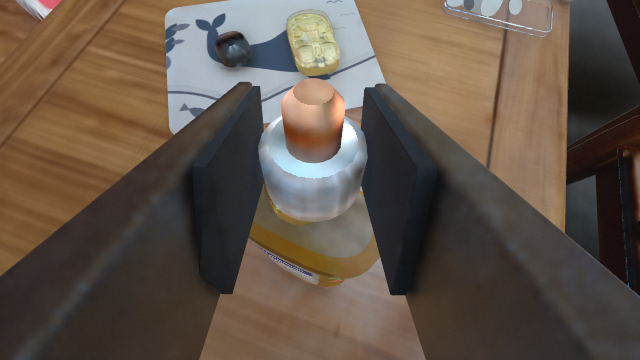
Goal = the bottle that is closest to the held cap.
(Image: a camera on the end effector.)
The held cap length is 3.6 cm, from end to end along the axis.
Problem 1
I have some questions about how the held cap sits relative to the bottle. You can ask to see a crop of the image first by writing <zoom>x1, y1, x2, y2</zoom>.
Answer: <zoom>210, 90, 420, 300</zoom>
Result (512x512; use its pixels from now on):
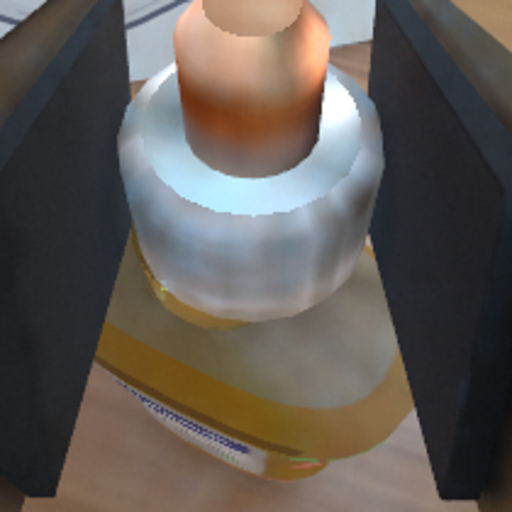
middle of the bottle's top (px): (216, 219)
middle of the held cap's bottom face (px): (252, 218)
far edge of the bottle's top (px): (212, 141)
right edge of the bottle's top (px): (303, 213)
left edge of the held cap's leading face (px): (136, 225)
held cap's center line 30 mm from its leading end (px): (252, 52)
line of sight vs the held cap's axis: 34°
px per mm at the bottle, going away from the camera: 6.4
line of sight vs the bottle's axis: 22°
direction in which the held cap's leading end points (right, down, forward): [-0.02, 0.56, 0.83]
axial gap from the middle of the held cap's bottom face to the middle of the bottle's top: 5.9 mm
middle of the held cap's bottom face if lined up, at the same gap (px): (214, 203)
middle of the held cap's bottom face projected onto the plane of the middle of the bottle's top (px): (252, 233)
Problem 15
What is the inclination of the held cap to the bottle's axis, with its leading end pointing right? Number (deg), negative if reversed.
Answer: -1
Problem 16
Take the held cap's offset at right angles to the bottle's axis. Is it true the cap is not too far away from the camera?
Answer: Yes
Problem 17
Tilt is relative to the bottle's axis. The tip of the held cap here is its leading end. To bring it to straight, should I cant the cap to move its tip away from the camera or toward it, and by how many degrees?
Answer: Tip away from the camera, 12°
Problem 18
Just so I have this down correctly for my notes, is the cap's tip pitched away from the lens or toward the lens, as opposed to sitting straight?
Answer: Toward
